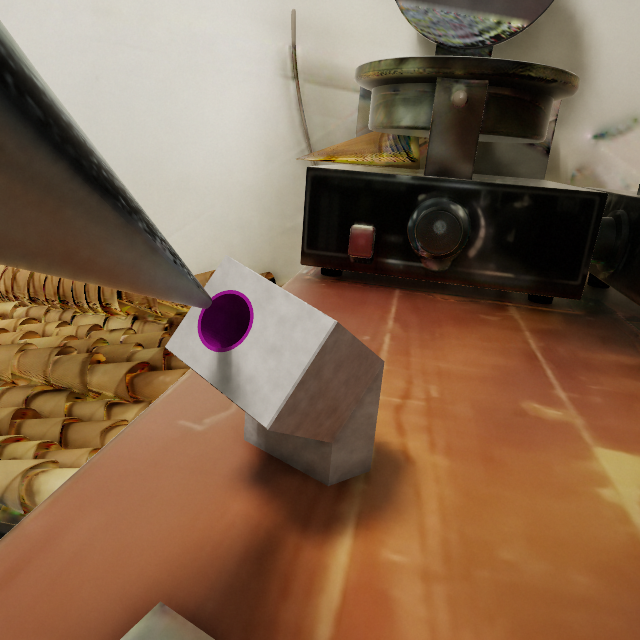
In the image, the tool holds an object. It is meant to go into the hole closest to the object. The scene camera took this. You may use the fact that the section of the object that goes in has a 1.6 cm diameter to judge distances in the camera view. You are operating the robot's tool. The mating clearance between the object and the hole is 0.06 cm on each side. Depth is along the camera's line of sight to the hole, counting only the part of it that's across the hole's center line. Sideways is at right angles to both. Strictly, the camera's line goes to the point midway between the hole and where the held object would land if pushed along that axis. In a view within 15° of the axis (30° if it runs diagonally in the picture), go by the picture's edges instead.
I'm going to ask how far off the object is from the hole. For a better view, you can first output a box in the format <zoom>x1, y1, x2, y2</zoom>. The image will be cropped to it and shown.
<zoom>30, 190, 250, 410</zoom>
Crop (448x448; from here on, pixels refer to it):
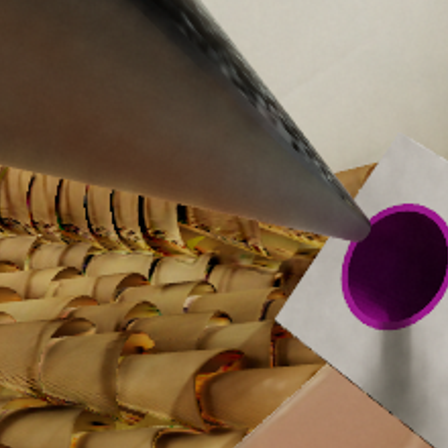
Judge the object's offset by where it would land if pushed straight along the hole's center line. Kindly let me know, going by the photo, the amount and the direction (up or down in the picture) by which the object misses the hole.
Up, 2.0 mm
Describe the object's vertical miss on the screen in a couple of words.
Too far up
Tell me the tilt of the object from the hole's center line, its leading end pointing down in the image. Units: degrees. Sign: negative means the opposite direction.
2
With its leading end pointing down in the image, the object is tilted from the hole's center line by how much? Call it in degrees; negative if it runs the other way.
2
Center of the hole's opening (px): (397,265)
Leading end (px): (366,233)
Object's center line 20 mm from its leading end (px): (278,178)
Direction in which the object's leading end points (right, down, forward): [0.35, 0.32, 0.88]
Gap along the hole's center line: 8.8 mm
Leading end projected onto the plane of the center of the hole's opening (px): (399,252)
